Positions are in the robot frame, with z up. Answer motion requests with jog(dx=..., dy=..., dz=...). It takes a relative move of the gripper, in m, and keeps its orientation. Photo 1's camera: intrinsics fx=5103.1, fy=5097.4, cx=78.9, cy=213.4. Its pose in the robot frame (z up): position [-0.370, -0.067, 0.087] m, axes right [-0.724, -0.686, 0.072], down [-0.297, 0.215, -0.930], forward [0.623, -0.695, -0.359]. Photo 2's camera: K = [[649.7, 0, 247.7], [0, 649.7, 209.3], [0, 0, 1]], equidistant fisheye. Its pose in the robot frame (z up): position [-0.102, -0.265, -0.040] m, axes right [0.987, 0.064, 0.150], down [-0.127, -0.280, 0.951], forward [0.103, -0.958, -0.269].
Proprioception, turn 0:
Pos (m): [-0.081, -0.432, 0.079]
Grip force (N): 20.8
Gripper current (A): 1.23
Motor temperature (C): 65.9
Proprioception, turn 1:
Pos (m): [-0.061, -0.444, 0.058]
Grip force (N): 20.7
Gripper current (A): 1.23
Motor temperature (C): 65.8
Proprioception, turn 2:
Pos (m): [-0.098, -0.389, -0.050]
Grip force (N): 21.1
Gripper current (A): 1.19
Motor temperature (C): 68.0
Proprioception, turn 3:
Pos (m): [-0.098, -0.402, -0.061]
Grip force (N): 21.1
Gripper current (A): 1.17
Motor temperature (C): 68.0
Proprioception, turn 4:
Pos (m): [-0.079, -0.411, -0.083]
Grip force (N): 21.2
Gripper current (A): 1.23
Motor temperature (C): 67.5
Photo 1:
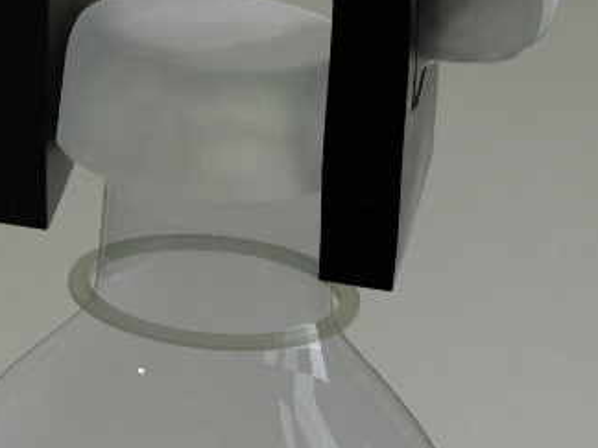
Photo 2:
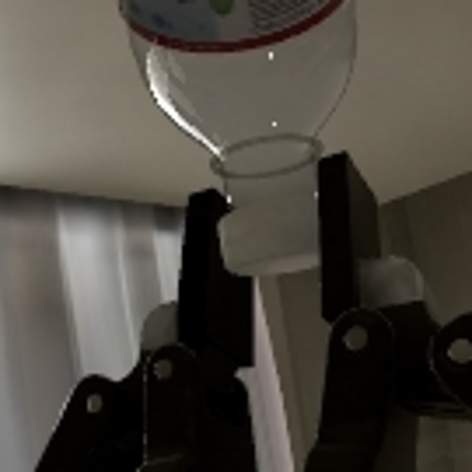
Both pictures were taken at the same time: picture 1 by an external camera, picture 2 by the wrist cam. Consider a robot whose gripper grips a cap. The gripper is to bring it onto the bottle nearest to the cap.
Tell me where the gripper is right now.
[-0.079, -0.411, -0.083]
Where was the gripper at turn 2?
[-0.098, -0.389, -0.050]
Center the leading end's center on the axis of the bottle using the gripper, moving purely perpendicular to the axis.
jog(dx=0.000, dy=-0.003, dz=0.000)
